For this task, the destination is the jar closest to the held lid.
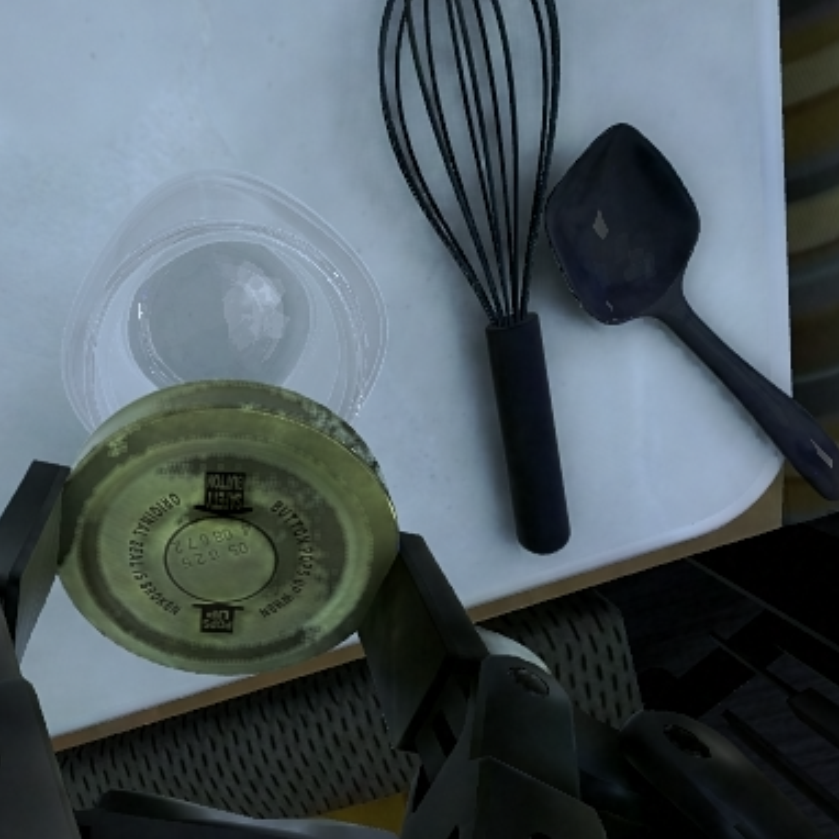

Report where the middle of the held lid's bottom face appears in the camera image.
[223, 530]
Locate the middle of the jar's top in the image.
[224, 381]
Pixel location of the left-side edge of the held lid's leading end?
[66, 534]
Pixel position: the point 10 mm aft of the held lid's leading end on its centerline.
[222, 562]
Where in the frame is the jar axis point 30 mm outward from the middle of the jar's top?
[226, 411]
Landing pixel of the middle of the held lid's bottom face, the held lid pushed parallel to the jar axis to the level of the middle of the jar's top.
[222, 506]
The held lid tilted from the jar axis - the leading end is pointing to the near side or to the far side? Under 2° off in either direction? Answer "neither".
near side
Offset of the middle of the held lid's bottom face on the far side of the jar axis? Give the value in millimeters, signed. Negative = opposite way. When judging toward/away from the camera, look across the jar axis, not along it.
27.6
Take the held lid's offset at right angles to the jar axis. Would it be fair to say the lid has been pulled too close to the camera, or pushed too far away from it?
pushed
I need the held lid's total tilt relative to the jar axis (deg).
14°
